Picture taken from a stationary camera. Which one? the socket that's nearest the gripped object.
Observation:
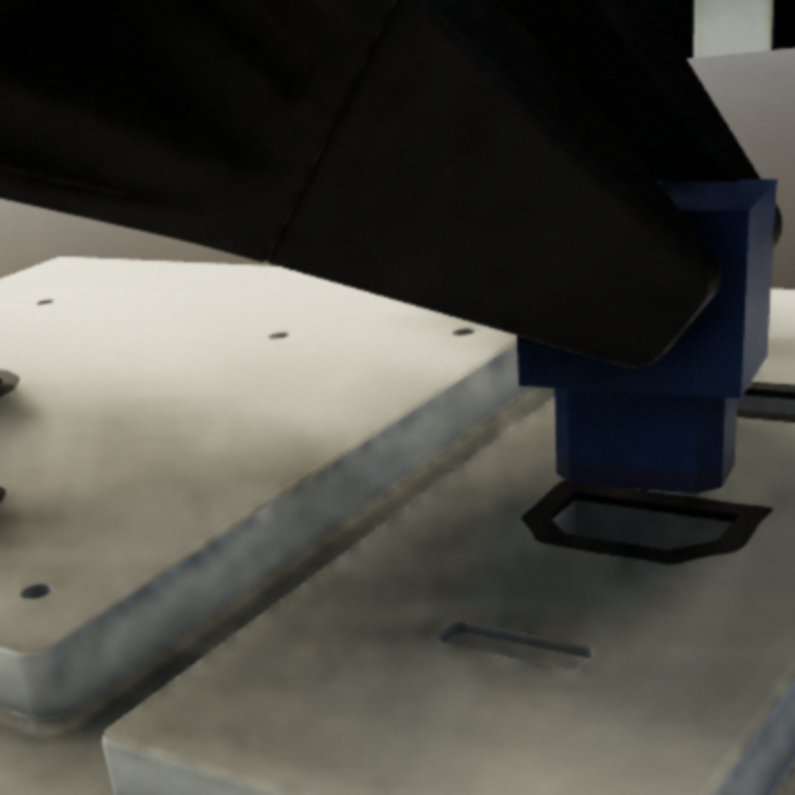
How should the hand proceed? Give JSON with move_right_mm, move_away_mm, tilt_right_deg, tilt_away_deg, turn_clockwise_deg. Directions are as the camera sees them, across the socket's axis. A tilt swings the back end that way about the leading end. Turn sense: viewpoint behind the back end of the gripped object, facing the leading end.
{"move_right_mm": -0.8, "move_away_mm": 2.4, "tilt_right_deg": -1, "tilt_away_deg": 0, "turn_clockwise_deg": 0}
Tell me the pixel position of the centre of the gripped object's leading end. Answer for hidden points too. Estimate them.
(642, 472)
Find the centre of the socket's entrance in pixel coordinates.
(635, 521)
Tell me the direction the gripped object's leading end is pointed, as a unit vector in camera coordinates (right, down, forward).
[0.11, 0.87, 0.49]
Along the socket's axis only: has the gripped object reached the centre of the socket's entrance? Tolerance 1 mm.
no
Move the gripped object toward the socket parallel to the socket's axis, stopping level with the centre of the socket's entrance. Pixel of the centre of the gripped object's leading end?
(642, 531)
